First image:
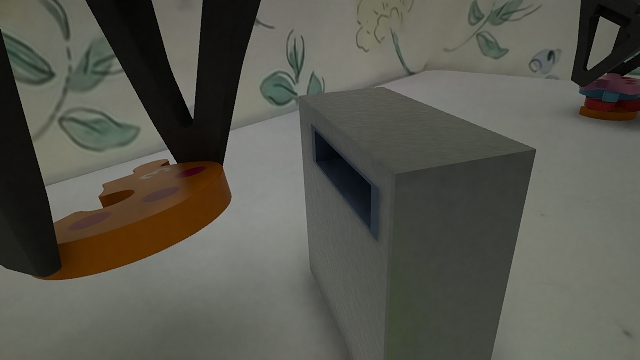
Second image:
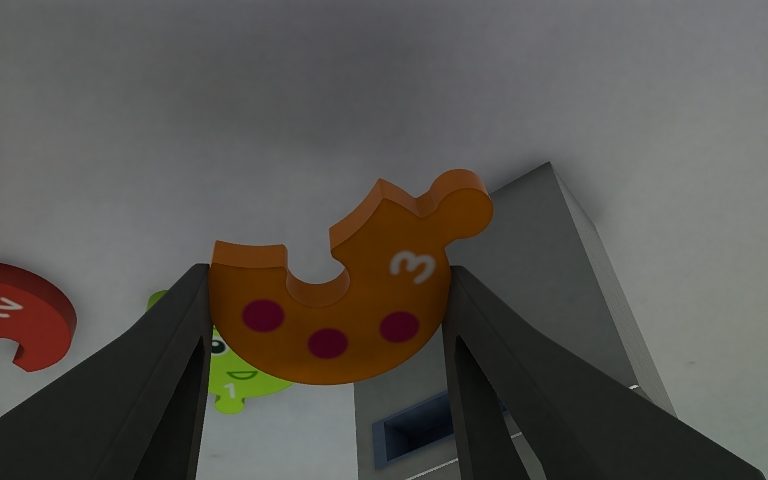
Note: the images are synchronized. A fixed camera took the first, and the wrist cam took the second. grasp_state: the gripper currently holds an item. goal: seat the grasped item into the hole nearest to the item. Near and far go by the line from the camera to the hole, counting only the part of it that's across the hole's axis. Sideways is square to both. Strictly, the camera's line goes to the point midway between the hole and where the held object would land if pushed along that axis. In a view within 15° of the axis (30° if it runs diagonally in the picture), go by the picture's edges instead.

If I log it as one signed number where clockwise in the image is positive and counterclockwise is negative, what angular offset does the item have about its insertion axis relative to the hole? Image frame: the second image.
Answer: -8°
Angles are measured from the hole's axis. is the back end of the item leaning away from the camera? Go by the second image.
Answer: yes
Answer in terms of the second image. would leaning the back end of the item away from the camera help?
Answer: no
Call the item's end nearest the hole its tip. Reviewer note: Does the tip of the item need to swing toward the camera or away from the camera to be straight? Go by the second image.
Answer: The tip needs to swing 4° away from the camera.
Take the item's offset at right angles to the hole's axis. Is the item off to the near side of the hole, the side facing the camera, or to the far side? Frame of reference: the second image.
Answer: near
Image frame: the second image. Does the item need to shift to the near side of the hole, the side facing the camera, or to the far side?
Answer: far
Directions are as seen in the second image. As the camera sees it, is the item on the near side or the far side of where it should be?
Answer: the near side
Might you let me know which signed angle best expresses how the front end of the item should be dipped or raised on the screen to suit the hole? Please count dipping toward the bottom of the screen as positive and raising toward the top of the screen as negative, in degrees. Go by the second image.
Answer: -9°
